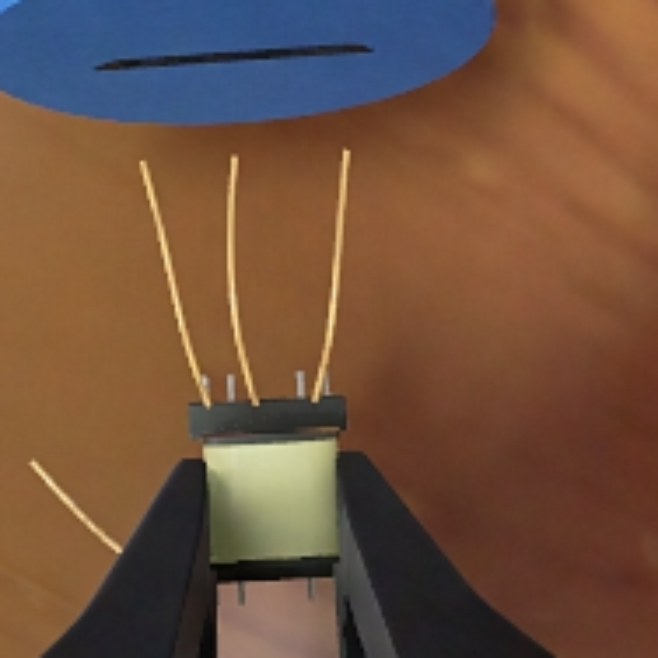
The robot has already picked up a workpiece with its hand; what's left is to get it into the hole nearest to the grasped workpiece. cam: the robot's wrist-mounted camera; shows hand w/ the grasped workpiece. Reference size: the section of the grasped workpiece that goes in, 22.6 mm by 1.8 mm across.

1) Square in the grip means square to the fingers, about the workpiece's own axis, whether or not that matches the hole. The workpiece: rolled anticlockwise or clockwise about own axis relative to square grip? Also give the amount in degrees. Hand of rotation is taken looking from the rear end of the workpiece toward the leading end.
0.8° clockwise
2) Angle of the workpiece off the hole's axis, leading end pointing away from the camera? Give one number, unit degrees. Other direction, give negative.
-0.6
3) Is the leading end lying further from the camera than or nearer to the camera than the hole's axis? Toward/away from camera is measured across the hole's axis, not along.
further
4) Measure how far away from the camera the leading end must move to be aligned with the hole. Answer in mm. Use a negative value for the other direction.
-12
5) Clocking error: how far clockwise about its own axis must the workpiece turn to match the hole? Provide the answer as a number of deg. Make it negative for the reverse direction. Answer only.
-1.3
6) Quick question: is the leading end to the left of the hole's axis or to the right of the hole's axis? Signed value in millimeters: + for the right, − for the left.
0
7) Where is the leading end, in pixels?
(244, 155)
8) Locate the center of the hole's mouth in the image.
(233, 56)
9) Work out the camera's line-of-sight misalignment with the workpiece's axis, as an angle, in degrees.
77.5
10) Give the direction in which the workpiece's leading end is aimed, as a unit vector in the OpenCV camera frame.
[-0.05, -0.97, 0.24]
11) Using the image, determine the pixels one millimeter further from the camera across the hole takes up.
3.2
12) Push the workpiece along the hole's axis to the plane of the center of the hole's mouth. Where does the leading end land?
(240, 91)
